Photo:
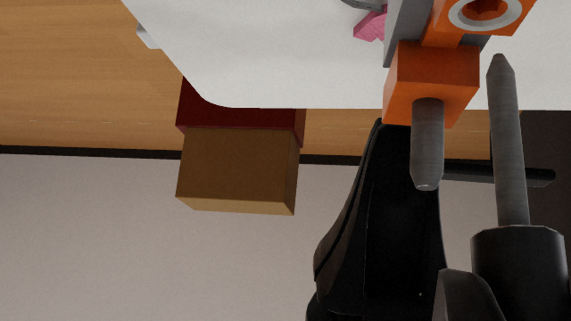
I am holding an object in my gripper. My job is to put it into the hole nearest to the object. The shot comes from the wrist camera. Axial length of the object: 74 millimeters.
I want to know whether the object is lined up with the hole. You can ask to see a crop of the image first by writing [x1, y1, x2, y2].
[301, 0, 571, 270]
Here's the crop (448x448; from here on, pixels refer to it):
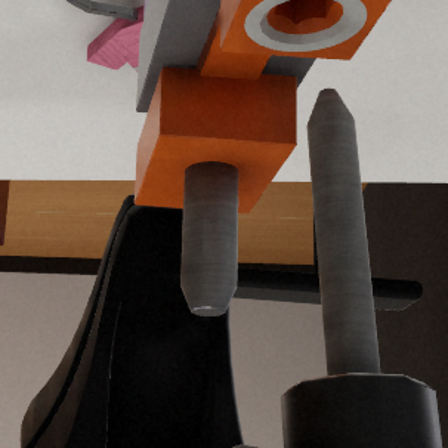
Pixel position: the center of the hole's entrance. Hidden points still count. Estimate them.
(304, 21)
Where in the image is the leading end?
(327, 90)
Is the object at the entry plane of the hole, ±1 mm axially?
No
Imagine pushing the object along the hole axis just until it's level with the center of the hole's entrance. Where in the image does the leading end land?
(326, 48)
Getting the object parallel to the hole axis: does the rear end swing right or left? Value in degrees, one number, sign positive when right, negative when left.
-4
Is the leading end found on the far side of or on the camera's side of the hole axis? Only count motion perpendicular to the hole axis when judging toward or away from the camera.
Far side
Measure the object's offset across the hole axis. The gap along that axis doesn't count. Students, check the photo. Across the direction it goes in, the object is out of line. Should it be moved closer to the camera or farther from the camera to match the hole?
Closer
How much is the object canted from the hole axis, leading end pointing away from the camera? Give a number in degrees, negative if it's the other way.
0
